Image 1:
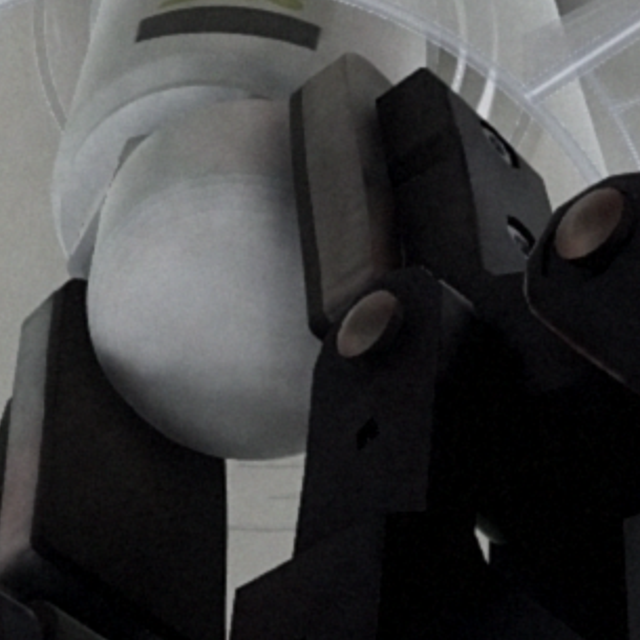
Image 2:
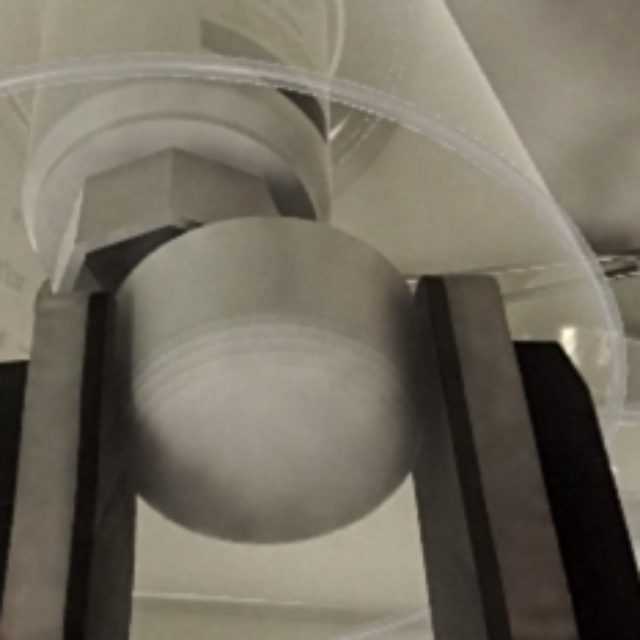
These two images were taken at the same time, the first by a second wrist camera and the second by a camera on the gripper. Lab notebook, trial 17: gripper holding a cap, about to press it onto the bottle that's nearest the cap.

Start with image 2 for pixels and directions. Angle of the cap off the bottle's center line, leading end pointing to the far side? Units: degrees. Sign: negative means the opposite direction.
3
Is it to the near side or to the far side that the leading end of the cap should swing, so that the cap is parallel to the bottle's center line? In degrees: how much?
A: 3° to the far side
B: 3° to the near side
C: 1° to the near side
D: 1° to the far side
B
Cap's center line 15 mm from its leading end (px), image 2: (269, 458)
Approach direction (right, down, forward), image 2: [-0.03, -0.72, 0.69]
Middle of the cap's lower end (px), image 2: (263, 348)
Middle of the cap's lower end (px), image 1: (264, 257)
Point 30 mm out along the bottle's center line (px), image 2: (162, 557)
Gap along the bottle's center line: 5.1 mm
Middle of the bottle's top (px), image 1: (198, 283)
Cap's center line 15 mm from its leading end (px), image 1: (241, 331)
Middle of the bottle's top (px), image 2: (174, 314)
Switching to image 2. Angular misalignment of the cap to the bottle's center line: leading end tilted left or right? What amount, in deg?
0°
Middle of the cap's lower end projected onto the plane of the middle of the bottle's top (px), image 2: (262, 314)
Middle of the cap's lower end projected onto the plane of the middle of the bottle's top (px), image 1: (269, 232)
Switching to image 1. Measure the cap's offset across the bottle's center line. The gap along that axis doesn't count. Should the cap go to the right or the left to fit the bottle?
It should go to the left.
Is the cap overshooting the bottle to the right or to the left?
right
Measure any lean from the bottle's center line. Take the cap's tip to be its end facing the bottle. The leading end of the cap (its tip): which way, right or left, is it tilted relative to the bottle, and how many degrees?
Right, 2°
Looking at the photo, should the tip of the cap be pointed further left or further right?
It should be pointed further left.
